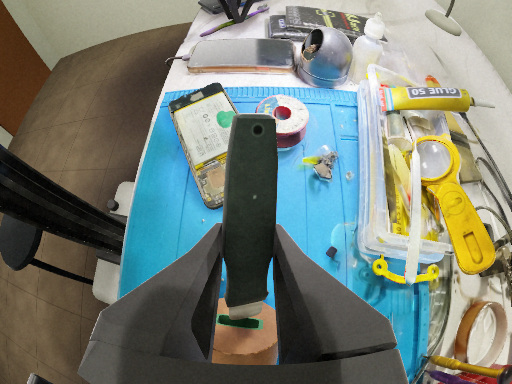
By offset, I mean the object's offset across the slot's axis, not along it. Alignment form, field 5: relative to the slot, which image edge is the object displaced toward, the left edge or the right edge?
Right edge
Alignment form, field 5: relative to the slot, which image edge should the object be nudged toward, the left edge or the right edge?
Left edge
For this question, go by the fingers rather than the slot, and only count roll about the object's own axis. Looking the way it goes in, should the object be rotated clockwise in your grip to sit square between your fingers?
Yes
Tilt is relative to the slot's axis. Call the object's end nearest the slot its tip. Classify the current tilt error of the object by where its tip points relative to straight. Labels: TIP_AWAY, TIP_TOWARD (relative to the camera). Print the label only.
TIP_AWAY
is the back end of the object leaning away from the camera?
no
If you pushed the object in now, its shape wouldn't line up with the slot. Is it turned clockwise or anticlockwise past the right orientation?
It's turned anticlockwise past it.
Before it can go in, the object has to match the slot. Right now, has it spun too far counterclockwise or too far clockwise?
counterclockwise
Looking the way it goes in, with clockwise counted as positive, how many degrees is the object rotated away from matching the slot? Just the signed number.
-26
